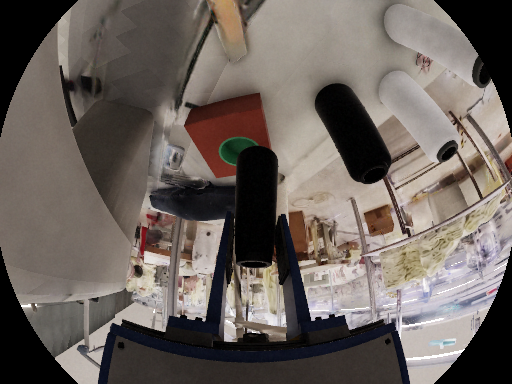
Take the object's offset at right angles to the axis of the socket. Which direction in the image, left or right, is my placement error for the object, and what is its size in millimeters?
Right, 21 mm
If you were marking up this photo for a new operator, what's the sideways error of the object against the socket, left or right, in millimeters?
Right, 21 mm
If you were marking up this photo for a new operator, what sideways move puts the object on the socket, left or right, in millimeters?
Left, 21 mm
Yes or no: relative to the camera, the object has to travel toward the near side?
No
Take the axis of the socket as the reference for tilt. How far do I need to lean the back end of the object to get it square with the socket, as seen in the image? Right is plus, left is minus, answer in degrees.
3.1°
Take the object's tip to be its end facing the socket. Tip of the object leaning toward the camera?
No
